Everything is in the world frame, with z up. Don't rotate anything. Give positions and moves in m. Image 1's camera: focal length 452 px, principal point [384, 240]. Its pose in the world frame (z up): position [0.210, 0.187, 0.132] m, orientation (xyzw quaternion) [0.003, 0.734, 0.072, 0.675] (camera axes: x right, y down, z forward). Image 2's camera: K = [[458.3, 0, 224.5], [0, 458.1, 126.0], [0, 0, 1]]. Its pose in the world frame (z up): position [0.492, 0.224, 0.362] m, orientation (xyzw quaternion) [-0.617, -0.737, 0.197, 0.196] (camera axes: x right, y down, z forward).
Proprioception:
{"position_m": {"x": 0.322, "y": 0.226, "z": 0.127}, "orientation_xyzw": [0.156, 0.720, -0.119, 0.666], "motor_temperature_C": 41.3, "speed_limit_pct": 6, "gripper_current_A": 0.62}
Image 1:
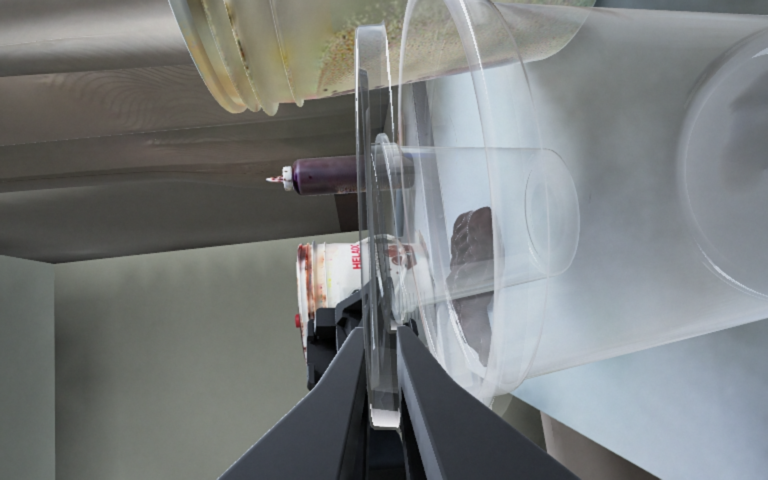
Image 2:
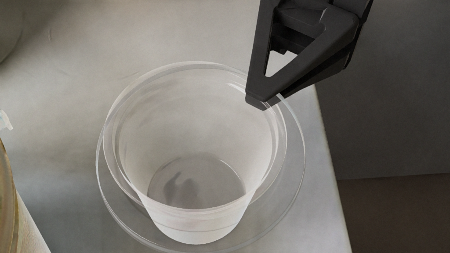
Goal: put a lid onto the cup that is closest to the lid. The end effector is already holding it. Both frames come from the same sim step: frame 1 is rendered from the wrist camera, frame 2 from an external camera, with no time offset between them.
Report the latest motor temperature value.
41.3 C

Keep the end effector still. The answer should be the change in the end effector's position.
{"x": 0.000, "y": 0.000, "z": 0.000}
